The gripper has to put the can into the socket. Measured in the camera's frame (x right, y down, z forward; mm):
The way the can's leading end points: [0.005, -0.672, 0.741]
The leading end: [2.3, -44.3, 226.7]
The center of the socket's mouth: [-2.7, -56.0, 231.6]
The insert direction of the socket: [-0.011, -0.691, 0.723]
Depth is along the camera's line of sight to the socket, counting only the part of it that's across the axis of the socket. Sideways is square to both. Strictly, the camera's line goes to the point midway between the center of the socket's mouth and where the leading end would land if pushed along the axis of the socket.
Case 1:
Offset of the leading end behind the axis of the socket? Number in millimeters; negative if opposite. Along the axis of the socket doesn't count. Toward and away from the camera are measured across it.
5

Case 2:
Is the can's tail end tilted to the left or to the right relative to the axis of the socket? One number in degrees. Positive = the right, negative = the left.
-1

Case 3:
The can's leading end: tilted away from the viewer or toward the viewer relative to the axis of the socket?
away

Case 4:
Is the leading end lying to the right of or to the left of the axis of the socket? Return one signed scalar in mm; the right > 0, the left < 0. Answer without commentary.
5
